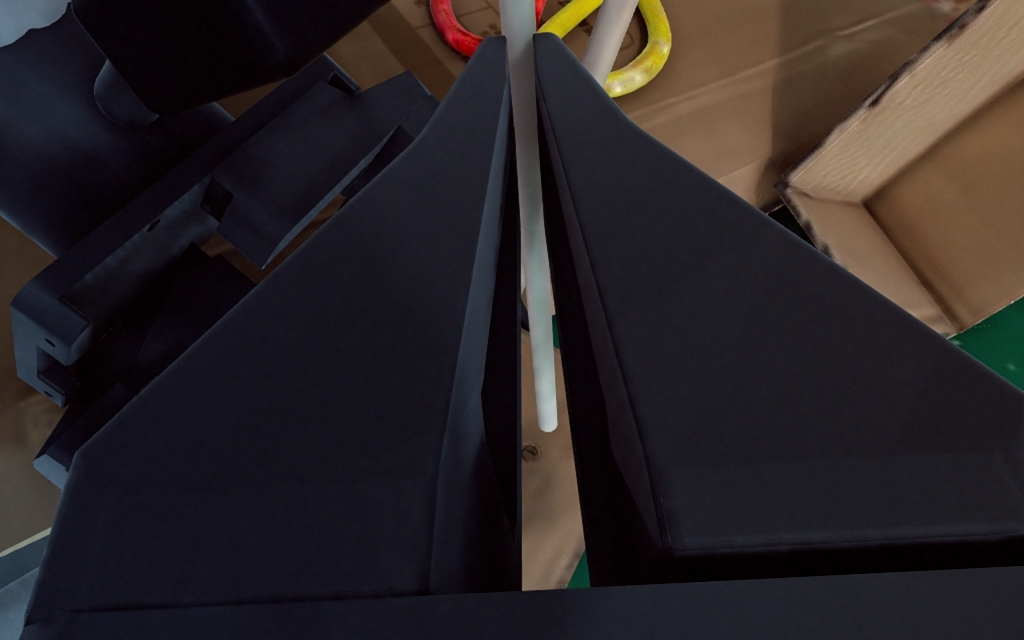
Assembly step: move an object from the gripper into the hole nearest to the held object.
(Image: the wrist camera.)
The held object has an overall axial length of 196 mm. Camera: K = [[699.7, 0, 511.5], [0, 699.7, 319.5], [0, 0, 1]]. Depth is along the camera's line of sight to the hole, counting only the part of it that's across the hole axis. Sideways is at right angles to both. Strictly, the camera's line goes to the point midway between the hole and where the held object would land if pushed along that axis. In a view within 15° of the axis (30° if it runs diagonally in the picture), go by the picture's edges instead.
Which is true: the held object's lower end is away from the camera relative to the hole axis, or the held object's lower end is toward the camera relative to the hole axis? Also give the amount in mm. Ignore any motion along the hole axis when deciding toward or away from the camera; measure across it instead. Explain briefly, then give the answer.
Leading end at (548, 424), hole at (530, 452)
Gap along the axis ≈ 22.9 mm
Pushed straight in, it lands at (528, 460)
Its miss has a component of 7.7 px toward the camera
Scale that way ≈ 3.32 px/mm
Offset = 7.7 / 3.32 = 2.3 mm
Final answer: 2.3 mm toward
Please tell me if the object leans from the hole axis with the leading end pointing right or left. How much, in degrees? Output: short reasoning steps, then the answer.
Leading end at (548, 424)
50 mm back along its center line: (538, 296)
If it were straight, that would be at (608, 312)
The difference has a component of 69.8 px left
At about 5.27 px/mm, that's 69.8 / 5.27 = 13.2 mm
Its rear end leans asin(13.2 / 50) = 15° that way, so its leading end points right
Final answer: 15° right
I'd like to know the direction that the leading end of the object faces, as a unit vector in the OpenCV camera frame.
[0.08, 0.61, 0.79]
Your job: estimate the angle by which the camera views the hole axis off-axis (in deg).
26
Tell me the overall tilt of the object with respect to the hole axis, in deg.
16
